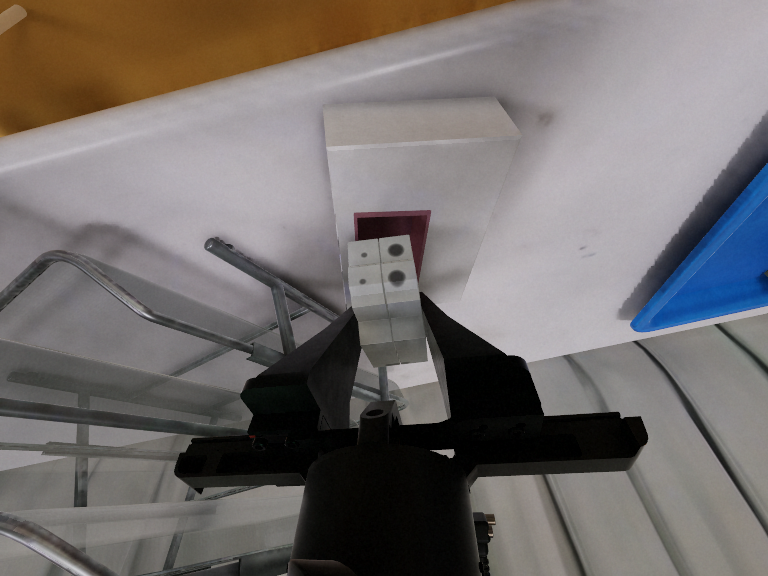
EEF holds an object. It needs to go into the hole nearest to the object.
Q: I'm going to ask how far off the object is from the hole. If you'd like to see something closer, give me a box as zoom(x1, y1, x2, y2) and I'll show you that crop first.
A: zoom(280, 180, 540, 440)
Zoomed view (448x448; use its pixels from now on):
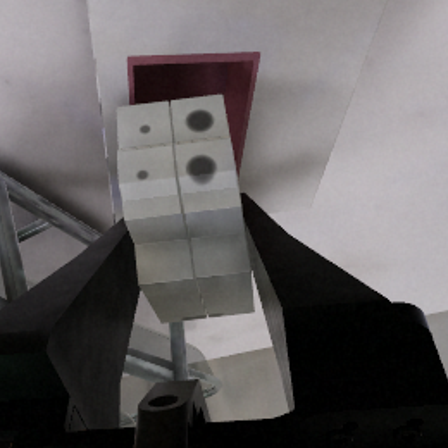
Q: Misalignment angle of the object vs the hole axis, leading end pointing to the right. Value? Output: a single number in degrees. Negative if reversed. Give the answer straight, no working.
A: 4
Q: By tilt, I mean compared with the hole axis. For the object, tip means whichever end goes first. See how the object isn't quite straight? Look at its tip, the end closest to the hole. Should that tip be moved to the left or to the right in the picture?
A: Left
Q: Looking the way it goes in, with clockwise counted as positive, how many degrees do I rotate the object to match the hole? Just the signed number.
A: +10
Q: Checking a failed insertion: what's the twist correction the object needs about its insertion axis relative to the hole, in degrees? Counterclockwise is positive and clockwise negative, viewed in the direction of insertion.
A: -10°
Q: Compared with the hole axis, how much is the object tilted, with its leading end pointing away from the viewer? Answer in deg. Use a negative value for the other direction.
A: -4
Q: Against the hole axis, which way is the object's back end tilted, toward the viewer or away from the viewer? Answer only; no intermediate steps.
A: away
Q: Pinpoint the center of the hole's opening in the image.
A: (189, 144)
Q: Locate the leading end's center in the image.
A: (183, 159)
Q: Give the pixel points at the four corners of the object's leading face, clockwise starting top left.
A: (115, 105), (221, 87), (235, 200), (156, 212)
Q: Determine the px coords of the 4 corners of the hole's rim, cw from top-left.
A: (132, 65), (255, 55), (230, 200), (140, 210)
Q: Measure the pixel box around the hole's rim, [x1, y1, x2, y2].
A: [132, 55, 255, 210]
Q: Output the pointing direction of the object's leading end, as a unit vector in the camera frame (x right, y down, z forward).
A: [-0.10, -0.85, 0.52]
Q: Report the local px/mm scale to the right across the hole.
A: 2.8
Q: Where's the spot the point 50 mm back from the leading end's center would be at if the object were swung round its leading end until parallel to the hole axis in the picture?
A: (209, 287)
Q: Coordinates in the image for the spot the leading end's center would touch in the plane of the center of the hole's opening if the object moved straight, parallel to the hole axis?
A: (181, 145)
